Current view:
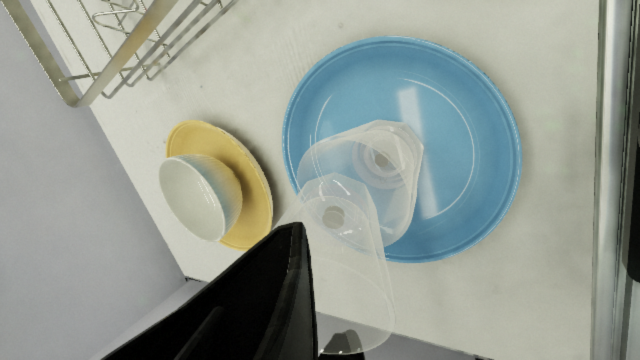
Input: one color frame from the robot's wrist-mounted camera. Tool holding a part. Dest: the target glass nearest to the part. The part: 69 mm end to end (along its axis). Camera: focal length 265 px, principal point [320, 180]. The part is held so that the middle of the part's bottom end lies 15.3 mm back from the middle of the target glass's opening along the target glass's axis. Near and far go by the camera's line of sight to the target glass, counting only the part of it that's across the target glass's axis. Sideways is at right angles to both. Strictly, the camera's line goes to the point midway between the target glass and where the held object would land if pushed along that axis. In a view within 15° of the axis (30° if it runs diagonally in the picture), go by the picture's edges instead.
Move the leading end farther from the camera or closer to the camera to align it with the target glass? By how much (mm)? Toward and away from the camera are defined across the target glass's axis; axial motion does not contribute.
1.5 mm farther

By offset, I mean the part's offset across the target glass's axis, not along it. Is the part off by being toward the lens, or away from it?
Toward the lens, 1.5 mm.

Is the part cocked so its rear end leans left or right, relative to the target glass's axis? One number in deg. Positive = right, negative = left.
17.5

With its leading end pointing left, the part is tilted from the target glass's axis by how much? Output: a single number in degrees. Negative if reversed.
17.5

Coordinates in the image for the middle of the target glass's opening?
[348, 197]

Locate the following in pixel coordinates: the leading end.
[336, 205]

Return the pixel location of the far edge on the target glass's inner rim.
[320, 227]

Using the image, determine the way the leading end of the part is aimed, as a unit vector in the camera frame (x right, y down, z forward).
[0.19, -0.52, 0.84]

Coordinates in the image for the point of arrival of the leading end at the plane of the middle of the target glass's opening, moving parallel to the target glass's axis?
[347, 193]
